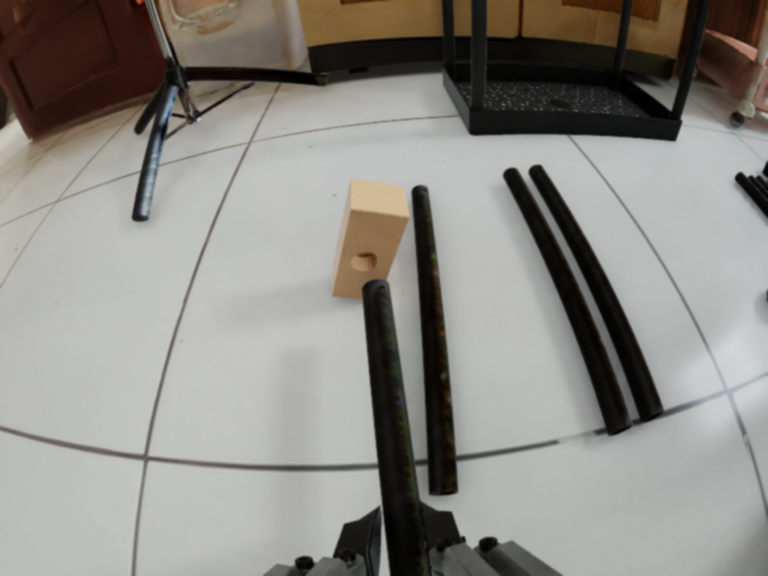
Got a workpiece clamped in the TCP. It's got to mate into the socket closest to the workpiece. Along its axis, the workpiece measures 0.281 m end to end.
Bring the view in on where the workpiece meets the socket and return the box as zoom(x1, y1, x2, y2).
zoom(280, 180, 480, 380)
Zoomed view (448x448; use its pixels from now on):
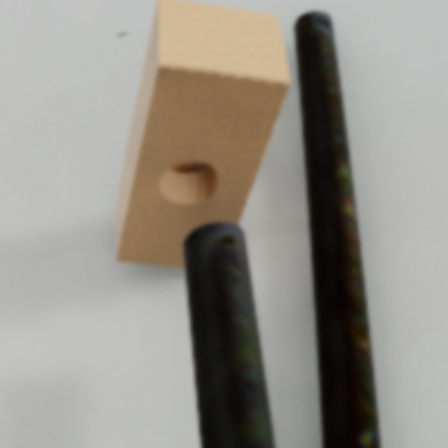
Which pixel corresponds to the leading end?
(215, 242)
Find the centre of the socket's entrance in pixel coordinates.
(189, 183)
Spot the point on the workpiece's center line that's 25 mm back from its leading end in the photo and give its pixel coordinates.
(223, 311)
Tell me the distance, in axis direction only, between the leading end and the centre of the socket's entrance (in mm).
27.8
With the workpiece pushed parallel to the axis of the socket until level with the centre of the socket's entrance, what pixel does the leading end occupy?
(209, 173)
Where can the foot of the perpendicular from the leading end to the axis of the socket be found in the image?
(193, 251)
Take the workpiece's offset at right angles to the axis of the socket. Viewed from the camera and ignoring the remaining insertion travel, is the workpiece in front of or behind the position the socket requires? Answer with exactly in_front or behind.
in_front
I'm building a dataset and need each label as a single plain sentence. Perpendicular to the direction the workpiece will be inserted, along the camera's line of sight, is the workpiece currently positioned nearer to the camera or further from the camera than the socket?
It is positioned nearer to the camera.
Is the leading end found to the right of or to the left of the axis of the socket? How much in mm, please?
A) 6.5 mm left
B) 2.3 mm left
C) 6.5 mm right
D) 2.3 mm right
C
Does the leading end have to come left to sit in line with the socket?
yes
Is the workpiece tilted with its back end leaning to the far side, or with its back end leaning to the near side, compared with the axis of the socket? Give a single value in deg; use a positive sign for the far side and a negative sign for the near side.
-1
